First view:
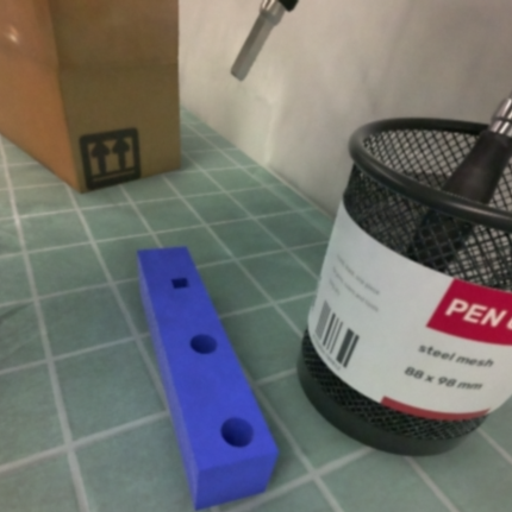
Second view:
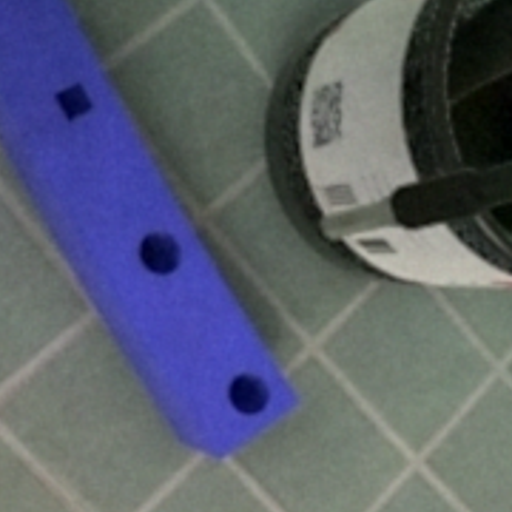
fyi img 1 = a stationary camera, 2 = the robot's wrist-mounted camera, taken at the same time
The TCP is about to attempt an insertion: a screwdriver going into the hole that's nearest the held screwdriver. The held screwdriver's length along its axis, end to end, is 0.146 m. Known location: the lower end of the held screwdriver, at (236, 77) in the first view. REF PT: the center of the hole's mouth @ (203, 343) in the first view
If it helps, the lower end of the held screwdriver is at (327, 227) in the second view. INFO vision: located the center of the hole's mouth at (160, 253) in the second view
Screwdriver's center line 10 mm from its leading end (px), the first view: (261, 31)
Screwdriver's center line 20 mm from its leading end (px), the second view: (422, 203)
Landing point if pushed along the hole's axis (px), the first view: (212, 338)
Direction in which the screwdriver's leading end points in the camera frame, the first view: [-0.54, 0.64, 0.54]
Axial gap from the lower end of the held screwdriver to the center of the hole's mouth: 85 mm

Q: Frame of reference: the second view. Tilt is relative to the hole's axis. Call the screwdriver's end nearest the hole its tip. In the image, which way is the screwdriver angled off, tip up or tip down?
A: Tip down

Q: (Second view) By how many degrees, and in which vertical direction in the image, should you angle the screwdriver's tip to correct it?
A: 8° up

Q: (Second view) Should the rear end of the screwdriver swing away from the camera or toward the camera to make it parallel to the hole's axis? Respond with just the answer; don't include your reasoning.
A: Toward

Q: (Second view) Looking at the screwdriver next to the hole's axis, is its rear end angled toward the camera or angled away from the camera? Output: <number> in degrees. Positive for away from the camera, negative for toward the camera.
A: +27
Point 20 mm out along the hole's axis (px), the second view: (188, 253)

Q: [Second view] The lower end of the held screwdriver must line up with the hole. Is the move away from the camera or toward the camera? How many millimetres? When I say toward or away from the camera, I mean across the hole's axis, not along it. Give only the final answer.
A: 2 mm toward

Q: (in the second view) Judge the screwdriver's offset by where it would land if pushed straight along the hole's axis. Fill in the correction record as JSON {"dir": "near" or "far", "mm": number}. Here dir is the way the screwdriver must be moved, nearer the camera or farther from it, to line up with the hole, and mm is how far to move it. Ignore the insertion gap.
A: {"dir": "near", "mm": 2}
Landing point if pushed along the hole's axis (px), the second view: (168, 235)
